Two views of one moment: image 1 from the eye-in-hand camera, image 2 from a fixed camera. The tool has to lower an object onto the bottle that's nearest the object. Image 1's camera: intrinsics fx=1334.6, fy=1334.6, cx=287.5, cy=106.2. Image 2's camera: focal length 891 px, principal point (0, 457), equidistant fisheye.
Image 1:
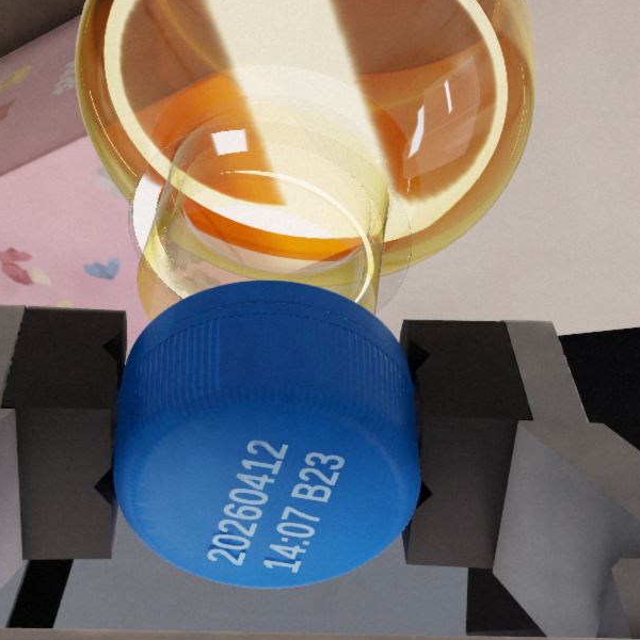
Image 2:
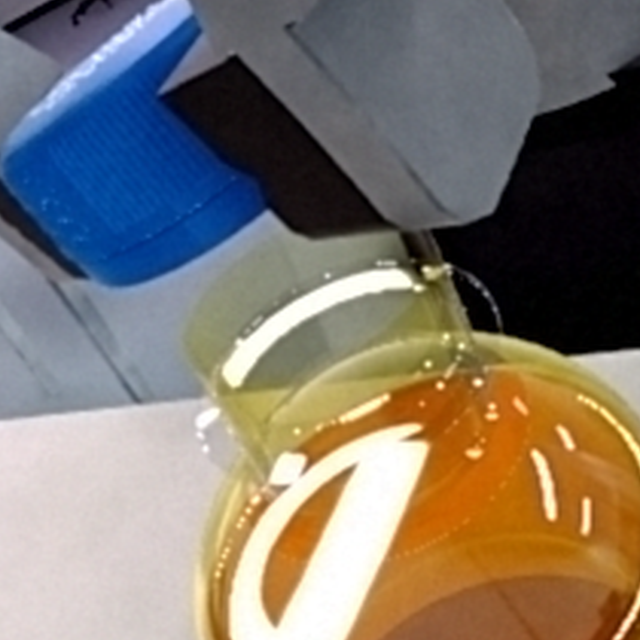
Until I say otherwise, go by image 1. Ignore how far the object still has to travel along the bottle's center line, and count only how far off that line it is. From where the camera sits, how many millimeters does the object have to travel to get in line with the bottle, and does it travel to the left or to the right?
3 mm, to the left
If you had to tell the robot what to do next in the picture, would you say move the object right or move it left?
I'd say move it left.
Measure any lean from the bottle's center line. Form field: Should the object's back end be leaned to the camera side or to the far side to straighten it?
The back end should be leaned 4° to the far side.
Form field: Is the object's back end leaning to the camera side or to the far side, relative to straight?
The back end leans 4° to the camera side.
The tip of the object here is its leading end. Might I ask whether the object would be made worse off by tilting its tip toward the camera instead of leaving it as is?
No
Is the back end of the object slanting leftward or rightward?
It slants rightward.
